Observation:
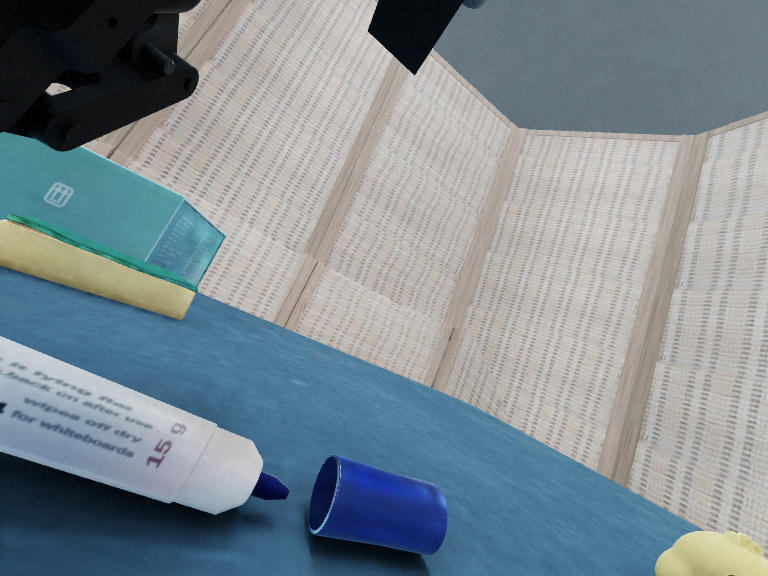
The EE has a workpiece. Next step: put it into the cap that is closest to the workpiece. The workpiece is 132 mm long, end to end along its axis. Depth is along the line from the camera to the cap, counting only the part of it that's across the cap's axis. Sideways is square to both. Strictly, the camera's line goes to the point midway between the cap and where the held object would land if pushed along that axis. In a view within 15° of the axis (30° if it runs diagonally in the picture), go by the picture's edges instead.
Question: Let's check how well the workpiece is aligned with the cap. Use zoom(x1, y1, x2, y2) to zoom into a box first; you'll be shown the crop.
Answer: zoom(100, 286, 390, 576)
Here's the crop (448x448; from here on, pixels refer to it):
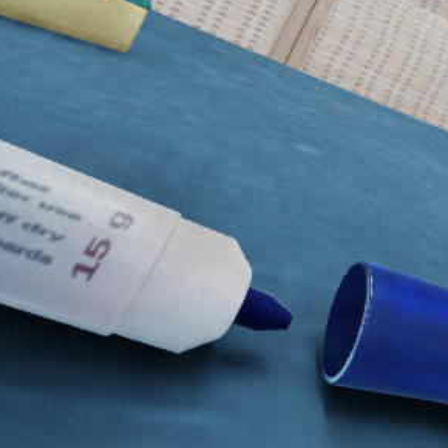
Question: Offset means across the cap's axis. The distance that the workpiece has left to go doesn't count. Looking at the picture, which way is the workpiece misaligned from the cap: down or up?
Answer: Down
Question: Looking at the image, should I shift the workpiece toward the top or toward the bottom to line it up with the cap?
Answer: Shift it toward the top of the image.
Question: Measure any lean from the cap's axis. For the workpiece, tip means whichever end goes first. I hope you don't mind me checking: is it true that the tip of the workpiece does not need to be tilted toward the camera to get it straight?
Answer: No
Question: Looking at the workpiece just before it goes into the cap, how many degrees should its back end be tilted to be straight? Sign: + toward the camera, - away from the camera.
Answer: -3°
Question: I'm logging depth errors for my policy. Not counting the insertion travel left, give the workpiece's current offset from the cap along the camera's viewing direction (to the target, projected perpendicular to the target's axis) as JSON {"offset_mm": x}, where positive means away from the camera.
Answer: {"offset_mm": 1}
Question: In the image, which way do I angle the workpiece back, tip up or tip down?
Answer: Tip up
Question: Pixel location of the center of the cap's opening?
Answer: [344, 316]
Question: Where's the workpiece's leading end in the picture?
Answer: [288, 321]
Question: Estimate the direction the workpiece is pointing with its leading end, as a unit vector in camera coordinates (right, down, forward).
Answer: [0.80, 0.53, 0.29]
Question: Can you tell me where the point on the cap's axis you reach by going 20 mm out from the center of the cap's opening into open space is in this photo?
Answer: [206, 283]
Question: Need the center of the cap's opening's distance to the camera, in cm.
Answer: 8.2 cm
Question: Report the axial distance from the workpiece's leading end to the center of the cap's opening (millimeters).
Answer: 7 mm
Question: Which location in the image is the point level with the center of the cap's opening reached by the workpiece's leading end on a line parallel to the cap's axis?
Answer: [337, 332]
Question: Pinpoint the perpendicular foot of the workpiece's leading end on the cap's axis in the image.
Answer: [296, 305]
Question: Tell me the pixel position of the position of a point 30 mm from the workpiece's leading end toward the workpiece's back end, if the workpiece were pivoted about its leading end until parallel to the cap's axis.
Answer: [51, 266]
